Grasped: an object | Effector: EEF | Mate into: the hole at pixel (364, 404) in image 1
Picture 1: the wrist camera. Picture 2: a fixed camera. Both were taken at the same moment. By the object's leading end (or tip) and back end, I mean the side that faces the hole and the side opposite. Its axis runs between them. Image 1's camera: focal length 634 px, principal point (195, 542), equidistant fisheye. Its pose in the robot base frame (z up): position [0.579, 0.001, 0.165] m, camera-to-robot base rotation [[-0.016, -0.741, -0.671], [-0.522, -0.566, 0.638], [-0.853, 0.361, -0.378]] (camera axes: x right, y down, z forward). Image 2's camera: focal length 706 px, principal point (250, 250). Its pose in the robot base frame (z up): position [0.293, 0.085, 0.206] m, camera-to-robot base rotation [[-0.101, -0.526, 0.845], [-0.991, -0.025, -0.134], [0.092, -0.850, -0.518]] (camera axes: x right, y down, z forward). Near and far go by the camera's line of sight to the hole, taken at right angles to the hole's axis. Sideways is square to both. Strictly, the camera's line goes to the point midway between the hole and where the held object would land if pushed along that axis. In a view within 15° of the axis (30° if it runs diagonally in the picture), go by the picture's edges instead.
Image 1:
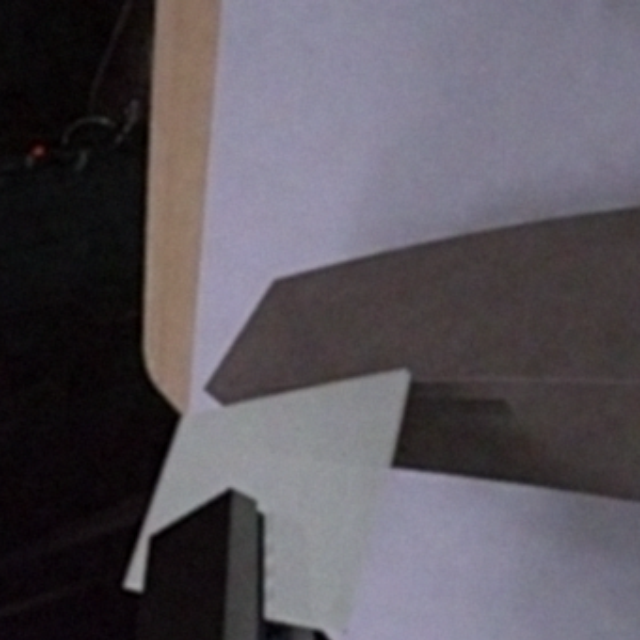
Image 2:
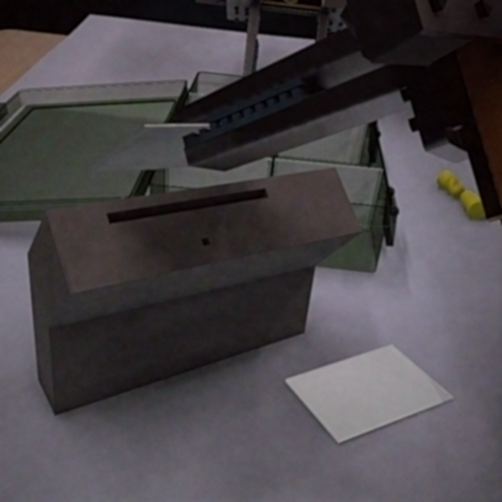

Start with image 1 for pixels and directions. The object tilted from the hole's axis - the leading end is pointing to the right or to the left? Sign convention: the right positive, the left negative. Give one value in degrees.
-13

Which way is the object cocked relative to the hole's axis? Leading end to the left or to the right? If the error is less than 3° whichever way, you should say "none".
Left

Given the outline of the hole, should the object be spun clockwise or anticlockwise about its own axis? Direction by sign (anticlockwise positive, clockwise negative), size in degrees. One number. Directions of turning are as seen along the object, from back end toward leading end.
1

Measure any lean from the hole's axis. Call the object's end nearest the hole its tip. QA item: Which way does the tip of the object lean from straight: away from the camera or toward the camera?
The tip leans 2° away from the camera.

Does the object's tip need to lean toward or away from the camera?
It needs to lean toward the camera.
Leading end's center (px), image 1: (275, 396)
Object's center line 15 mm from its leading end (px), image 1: (253, 470)
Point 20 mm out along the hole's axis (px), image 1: (316, 493)
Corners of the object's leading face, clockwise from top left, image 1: (182, 416), (407, 367), (411, 370), (186, 418)
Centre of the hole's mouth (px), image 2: (192, 204)
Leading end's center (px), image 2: (167, 166)
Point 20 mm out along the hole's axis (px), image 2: (213, 179)
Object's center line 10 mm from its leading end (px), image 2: (182, 157)
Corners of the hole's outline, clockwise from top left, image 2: (105, 213), (265, 187), (269, 197), (109, 224)
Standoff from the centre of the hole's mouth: 7.7 mm
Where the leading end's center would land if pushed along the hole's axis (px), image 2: (160, 177)
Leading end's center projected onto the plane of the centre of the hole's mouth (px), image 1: (294, 364)

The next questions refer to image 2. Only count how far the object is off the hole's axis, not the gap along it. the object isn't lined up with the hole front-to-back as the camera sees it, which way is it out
back, away from the camera

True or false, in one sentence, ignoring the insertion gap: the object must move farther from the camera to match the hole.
False, it must not move farther from the camera.
